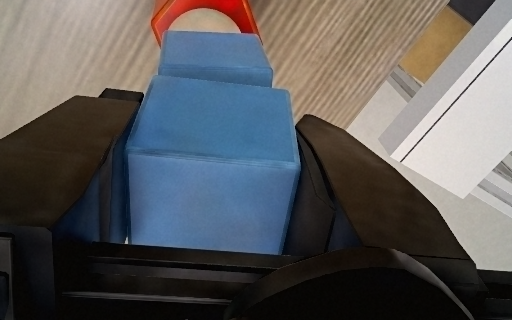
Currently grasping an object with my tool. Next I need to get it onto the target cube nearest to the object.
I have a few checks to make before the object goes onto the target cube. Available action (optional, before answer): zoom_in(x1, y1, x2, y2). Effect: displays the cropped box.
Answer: zoom_in(100, 0, 410, 310)
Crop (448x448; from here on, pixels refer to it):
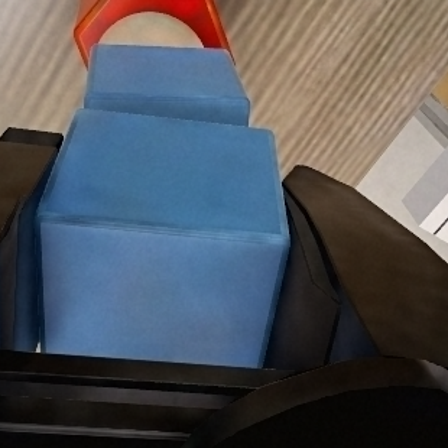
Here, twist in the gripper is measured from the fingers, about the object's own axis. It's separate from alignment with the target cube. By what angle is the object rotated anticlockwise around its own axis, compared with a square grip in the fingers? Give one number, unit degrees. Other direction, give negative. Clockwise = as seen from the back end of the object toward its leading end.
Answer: 1
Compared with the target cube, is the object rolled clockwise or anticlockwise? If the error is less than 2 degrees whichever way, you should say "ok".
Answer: Clockwise
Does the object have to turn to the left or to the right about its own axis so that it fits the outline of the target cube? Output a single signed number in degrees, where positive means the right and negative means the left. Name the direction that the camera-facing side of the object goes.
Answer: -3
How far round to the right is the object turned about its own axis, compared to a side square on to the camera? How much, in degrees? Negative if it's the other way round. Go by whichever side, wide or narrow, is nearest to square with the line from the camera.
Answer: 0
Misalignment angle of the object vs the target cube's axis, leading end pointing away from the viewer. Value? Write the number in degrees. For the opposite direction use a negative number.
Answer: -3
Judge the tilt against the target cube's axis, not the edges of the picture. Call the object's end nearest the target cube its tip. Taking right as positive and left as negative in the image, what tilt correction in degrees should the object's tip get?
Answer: -7°
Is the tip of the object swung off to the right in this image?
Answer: Yes.
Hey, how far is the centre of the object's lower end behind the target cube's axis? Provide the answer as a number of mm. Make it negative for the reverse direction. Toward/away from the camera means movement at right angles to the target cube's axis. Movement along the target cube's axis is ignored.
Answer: -1.8
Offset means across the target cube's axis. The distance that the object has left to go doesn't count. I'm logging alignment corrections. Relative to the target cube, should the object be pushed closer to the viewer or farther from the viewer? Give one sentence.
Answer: It should be pushed farther from the viewer.
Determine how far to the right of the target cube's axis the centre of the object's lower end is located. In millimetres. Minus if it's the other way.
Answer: -0.2
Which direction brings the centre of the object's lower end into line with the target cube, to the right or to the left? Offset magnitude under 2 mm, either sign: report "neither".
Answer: neither
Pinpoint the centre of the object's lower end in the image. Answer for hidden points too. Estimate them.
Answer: (167, 201)
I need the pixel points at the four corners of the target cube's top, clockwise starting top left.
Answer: (81, 93), (253, 98), (237, 244), (85, 244)
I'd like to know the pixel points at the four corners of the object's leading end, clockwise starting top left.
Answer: (74, 105), (275, 127), (246, 282), (73, 266)
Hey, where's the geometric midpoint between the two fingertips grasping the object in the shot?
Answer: (162, 228)
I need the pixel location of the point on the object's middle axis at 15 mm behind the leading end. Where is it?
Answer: (162, 258)
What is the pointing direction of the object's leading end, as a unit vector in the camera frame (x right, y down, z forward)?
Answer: [-0.01, -0.57, 0.82]
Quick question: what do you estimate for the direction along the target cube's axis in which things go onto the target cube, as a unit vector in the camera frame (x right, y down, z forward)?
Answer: [-0.12, -0.52, 0.85]
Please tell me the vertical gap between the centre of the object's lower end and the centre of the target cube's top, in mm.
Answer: 13.2
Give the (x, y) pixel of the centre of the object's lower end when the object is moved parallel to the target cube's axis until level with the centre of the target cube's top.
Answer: (163, 165)
